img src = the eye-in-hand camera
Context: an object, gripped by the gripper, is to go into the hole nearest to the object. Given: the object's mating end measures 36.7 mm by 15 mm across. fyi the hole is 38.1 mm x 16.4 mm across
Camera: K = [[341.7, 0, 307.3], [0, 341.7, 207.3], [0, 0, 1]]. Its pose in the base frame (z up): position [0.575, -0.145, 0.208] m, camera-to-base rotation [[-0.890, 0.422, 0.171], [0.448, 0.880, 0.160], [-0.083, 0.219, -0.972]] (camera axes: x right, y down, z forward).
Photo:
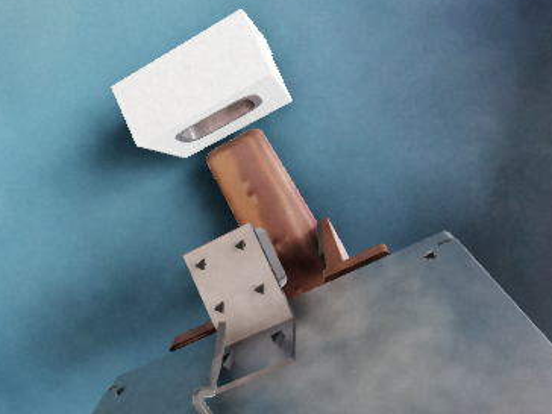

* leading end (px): (231, 140)
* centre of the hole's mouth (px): (219, 120)
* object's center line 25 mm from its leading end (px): (253, 179)
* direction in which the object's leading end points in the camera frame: [-0.47, -0.87, -0.15]
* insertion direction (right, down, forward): [-0.42, -0.91, 0.06]
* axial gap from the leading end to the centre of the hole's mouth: 3 mm
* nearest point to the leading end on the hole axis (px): (221, 125)

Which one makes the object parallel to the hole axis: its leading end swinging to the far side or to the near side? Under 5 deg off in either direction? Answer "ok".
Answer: far side

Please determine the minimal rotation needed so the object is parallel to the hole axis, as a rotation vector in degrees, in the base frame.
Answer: [12, 0, -1]

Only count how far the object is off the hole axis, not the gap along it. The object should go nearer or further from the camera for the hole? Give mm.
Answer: Nearer, 25 mm.

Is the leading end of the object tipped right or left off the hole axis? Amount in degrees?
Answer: left, 5 deg

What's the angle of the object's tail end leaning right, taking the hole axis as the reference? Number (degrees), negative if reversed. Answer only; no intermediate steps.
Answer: 5

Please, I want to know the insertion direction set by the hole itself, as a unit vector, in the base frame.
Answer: [0.00, -0.98, -0.22]

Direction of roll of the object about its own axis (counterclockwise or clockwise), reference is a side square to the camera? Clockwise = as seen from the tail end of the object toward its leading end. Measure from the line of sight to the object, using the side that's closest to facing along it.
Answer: counterclockwise

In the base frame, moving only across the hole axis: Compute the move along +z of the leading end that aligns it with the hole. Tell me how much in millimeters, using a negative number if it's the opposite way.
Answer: 24

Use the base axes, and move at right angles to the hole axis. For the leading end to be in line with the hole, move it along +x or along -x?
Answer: -x
